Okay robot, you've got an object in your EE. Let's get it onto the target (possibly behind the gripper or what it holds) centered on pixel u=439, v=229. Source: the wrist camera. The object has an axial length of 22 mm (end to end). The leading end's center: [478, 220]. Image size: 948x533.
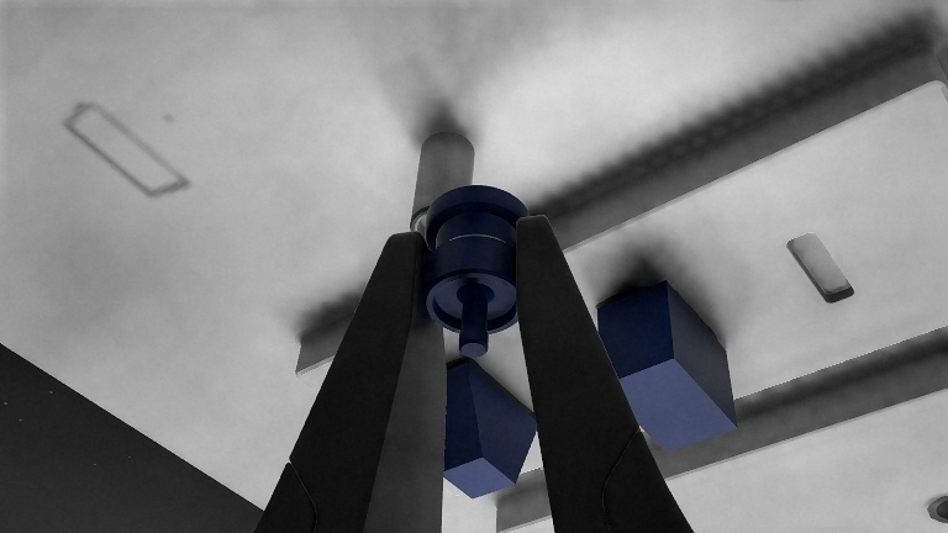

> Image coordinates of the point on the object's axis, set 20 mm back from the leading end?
[473, 335]
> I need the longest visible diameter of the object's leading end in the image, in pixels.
105 px
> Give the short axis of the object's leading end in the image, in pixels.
73 px
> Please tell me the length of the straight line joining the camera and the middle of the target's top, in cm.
14.5 cm
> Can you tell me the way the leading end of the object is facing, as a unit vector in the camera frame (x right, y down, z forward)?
[0.03, -0.74, 0.67]
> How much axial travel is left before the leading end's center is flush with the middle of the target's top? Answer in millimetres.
2 mm
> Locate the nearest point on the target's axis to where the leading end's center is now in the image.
[438, 239]
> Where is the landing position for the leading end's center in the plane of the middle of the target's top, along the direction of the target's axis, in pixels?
[479, 211]
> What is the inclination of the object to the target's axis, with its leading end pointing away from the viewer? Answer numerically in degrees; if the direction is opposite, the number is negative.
-2.0
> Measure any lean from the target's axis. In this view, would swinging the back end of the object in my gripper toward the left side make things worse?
No
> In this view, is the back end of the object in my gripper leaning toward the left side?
No
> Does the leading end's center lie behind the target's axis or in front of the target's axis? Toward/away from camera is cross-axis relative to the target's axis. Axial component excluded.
in front
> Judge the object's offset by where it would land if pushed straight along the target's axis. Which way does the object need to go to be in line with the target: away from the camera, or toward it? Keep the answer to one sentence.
It needs to go away from the camera.
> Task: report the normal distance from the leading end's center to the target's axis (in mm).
7 mm
